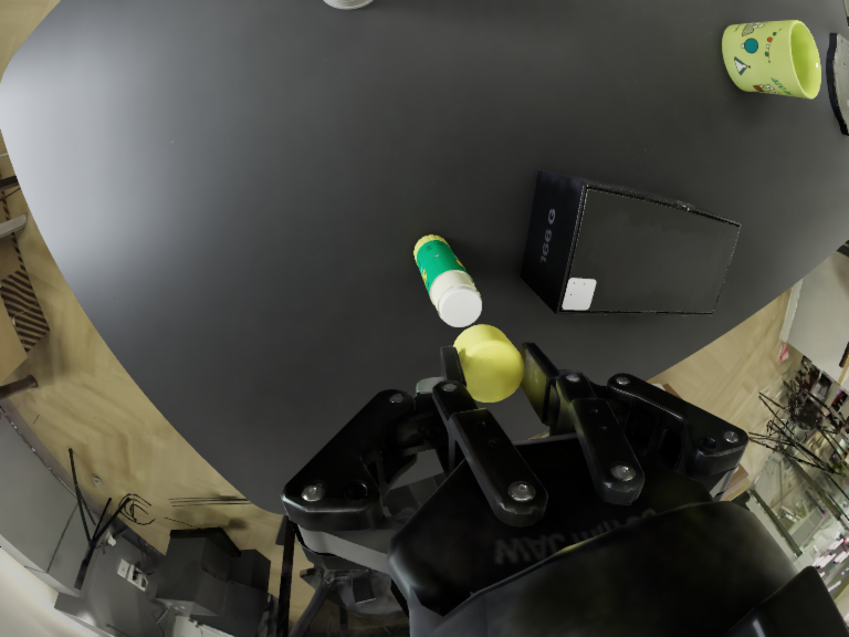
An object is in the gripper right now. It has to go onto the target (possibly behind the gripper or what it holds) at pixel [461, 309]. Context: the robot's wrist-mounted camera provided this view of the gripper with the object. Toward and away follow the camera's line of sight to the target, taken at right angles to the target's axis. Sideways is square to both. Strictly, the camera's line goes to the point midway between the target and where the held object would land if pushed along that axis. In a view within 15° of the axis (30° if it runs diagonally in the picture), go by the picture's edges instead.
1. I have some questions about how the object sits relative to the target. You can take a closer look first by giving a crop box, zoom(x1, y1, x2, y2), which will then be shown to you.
zoom(390, 260, 550, 420)
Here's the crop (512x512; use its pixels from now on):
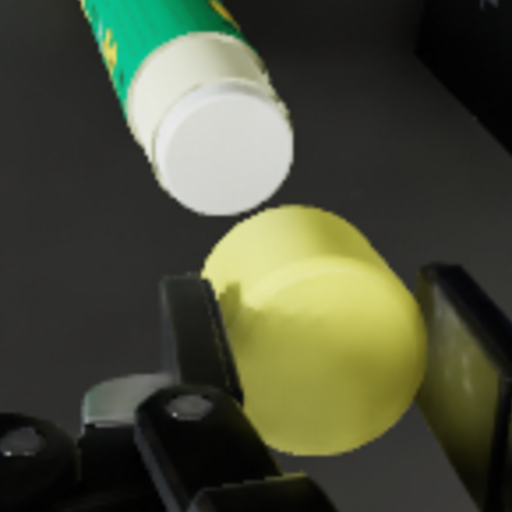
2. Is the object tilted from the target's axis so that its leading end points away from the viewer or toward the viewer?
away
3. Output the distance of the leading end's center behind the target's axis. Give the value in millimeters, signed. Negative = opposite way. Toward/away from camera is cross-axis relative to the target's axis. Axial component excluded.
10.9
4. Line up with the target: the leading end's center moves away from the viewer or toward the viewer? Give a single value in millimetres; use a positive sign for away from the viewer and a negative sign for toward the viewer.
-10.9
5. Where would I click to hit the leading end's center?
(290, 297)
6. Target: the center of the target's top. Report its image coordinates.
(228, 157)
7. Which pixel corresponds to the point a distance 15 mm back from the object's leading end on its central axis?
(308, 328)
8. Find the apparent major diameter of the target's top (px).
138 px
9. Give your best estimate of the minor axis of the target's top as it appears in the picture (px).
119 px
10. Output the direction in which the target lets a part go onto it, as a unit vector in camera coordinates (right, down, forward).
[-0.14, -0.46, 0.87]
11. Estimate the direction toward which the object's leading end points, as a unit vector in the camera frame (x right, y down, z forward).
[-0.03, -0.23, 0.97]
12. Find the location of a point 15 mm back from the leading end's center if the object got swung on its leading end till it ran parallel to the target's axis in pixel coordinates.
(317, 350)
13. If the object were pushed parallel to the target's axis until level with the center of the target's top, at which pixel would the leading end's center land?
(245, 206)
